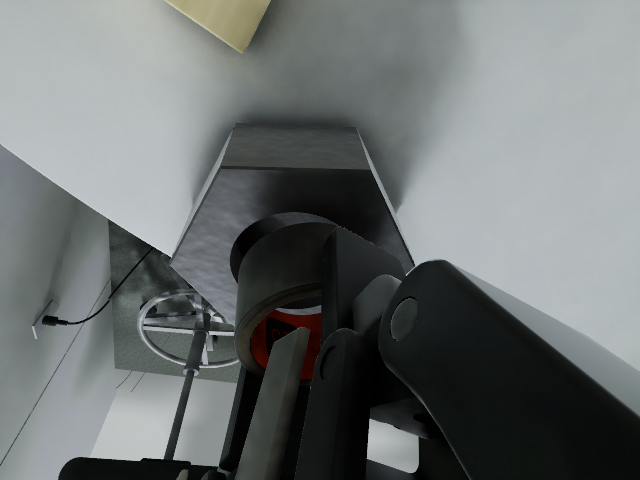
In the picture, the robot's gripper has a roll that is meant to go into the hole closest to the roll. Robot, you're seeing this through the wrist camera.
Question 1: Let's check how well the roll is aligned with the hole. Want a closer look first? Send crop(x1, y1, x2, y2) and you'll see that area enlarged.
crop(140, 80, 440, 380)
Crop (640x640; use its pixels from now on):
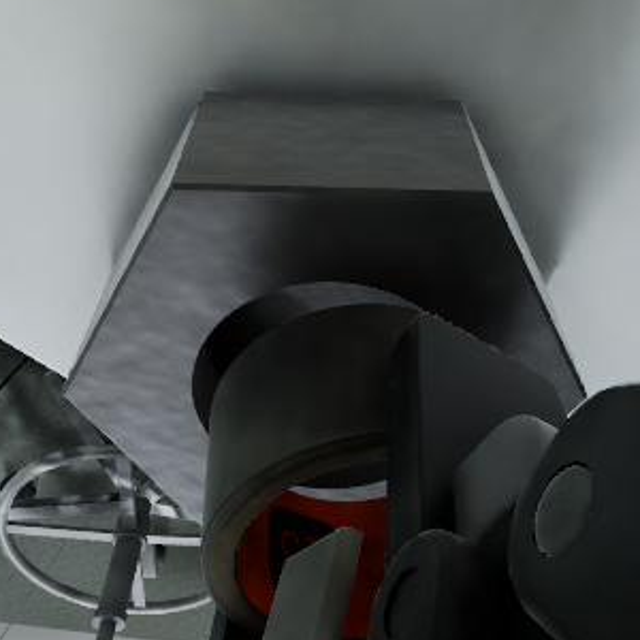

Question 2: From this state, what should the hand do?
Tilt the roll's rear end 4° to the left, pivoting on its leading end. Move the roll 0.46 cm to the left and 0.37 cm further from the camera. Then guide it straight in.

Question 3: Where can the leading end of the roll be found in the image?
(359, 421)

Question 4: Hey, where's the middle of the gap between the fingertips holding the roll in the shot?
(376, 477)

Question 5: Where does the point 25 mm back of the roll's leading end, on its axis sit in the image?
(378, 553)

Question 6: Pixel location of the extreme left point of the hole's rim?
(191, 399)

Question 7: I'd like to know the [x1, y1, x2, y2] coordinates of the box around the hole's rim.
[192, 282, 466, 489]

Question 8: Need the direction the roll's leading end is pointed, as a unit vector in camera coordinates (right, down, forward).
[-0.13, -0.61, 0.78]

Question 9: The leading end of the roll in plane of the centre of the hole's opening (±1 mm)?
no

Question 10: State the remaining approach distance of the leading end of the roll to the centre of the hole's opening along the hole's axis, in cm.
1.00 cm

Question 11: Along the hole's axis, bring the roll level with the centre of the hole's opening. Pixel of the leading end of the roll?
(357, 380)

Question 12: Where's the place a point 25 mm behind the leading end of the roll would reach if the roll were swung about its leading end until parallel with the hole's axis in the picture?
(363, 554)
